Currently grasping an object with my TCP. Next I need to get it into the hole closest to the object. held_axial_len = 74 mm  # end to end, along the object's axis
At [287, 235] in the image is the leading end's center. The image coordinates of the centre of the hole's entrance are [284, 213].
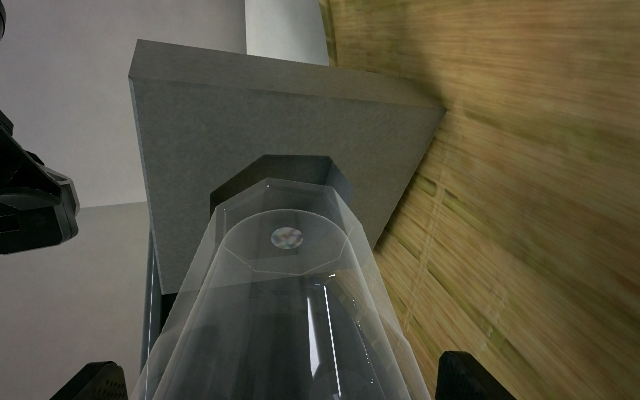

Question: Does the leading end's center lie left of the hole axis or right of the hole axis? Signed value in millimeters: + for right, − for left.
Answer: -1.4

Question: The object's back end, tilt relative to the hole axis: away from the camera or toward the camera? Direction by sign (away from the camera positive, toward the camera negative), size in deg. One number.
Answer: -6

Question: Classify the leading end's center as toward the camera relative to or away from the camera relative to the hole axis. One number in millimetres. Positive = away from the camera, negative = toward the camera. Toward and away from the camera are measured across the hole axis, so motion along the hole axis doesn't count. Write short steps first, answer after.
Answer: Leading end at [287, 235], hole at [284, 213]
Gap along the axis ≈ 19.5 mm
Pushed straight in, it lands at [274, 196]
Its miss has a component of 19.0 px toward the camera
Scale that way ≈ 1.78 px/mm
Offset = 19.0 / 1.78 = 10.7 mm
Answer: -10.7
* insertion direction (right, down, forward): [-0.31, -0.67, 0.67]
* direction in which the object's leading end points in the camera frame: [-0.07, -0.66, 0.75]
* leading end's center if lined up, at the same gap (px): [296, 251]
